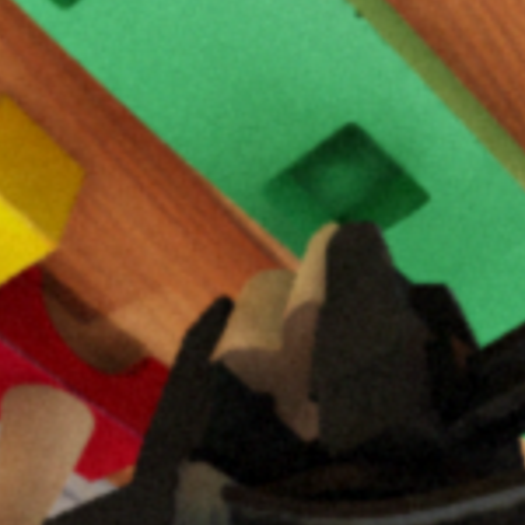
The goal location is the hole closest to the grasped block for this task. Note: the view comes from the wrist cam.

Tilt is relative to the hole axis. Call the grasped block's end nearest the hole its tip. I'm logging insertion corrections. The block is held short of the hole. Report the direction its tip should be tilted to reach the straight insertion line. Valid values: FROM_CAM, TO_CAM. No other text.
TO_CAM
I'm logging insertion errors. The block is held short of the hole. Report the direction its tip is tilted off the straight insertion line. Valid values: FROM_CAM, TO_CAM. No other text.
FROM_CAM
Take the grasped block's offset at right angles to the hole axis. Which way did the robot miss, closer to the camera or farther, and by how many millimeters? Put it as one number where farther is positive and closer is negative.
+8.1 mm
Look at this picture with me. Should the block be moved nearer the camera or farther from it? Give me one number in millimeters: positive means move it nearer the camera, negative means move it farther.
+8.1 mm
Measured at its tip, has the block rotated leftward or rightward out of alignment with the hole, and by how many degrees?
Rightward, 9°
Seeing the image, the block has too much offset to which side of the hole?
The left
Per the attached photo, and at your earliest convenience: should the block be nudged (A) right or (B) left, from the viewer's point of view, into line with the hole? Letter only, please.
A
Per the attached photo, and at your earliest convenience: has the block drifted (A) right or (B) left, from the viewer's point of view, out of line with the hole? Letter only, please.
B
